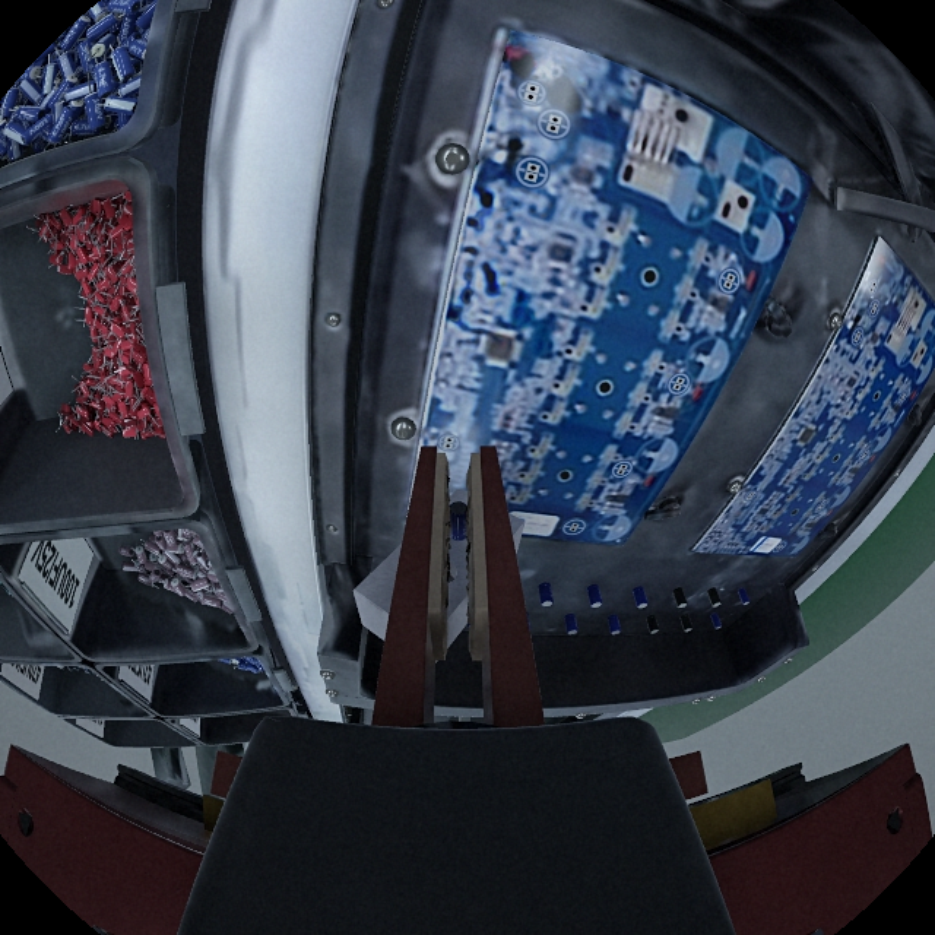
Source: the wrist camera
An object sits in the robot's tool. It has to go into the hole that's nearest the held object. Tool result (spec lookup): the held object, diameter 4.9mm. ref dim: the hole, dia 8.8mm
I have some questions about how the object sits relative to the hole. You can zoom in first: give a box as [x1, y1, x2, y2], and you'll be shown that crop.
[380, 480, 540, 640]
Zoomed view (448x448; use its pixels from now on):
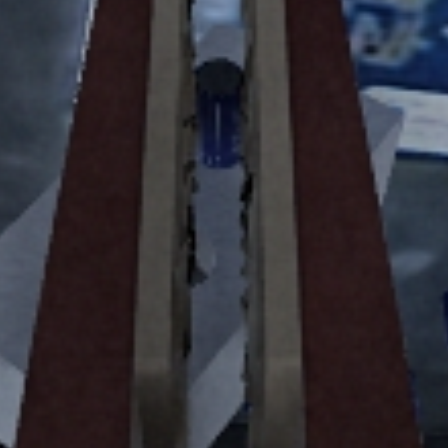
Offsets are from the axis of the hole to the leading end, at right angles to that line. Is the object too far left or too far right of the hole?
right
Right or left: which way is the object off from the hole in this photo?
It's off to the right.
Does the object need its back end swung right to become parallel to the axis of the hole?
yes
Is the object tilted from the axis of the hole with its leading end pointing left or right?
right
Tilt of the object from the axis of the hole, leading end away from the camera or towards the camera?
away
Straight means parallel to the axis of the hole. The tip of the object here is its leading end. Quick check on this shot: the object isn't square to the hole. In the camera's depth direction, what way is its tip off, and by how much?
Away from the camera, 5°
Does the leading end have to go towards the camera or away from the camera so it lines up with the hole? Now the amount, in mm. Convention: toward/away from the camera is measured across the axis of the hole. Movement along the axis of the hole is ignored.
away, 1.8 mm
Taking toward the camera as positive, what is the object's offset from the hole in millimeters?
1.8 mm
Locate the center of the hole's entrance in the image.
x=174, y=255
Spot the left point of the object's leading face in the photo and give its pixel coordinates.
x=193, y=150
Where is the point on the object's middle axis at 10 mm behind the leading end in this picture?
x=218, y=83
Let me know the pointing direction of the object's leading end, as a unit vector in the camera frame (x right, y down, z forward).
[0.00, 0.70, 0.71]
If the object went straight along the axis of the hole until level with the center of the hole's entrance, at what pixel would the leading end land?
x=208, y=272
